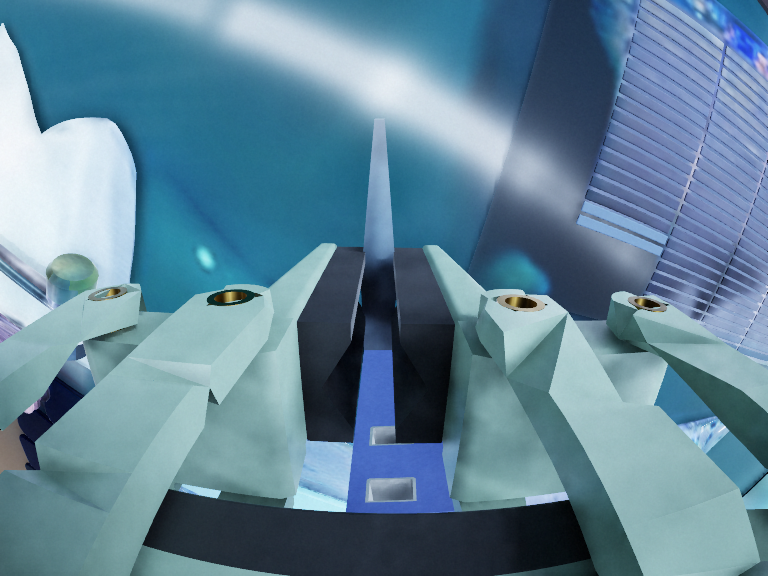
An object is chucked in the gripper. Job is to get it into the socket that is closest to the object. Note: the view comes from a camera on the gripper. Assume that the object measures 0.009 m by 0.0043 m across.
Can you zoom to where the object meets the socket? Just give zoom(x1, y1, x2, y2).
zoom(260, 250, 550, 540)
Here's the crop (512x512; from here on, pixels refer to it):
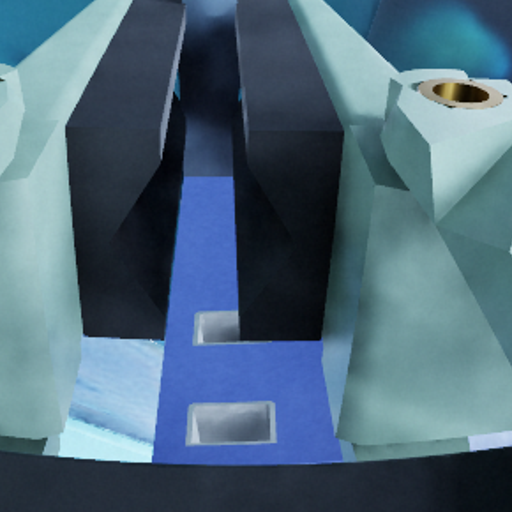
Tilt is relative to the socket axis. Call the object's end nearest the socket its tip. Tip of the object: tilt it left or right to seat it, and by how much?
Right by 5°
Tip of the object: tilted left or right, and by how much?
Left by 5°
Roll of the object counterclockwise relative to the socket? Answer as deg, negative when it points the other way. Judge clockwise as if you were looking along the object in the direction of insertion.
2
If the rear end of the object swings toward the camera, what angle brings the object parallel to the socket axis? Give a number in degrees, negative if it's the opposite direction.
-3
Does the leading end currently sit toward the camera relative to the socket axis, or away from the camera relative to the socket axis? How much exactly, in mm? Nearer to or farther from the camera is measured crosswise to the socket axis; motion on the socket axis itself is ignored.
7.0 mm away
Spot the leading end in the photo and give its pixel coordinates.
(209, 169)
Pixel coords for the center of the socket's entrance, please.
(232, 326)
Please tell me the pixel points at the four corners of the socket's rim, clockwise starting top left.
(199, 313), (265, 310), (267, 340), (197, 343)
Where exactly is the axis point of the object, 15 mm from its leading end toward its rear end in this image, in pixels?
(209, 89)
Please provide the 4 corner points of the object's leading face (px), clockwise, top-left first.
(184, 162), (233, 162), (234, 177), (183, 177)
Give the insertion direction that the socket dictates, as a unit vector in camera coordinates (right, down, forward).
[0.08, 0.90, 0.43]
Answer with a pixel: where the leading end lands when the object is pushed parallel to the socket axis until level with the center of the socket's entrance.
(223, 300)
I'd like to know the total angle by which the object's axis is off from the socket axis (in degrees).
6
